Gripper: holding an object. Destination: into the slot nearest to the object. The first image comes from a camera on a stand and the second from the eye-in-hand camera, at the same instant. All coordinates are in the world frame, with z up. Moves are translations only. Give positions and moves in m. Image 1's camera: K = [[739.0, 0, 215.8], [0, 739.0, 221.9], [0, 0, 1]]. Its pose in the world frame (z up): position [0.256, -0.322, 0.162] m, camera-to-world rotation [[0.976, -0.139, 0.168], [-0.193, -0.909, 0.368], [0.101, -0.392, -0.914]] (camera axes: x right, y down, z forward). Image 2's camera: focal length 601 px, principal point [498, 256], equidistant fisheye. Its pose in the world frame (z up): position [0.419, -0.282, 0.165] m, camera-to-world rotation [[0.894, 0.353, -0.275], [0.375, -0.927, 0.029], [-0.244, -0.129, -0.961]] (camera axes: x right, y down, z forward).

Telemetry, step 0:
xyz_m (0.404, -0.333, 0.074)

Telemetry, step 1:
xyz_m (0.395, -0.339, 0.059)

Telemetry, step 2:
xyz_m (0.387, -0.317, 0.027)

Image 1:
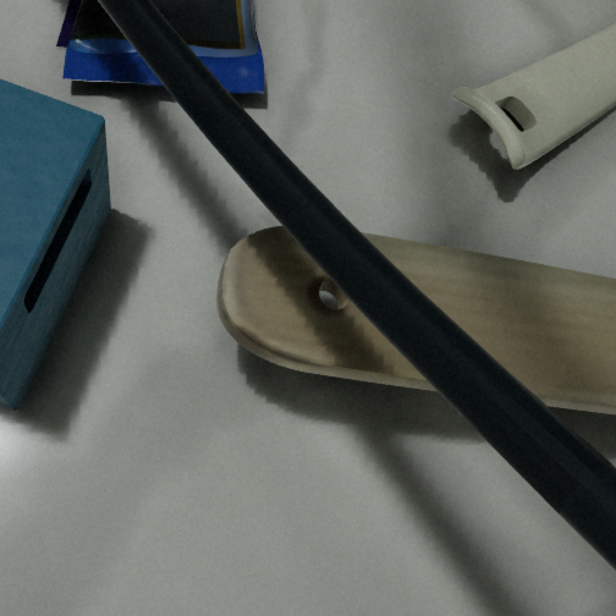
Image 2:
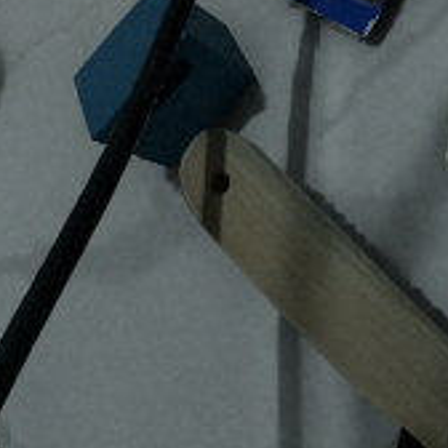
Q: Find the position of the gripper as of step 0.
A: (0.404, -0.333, 0.074)
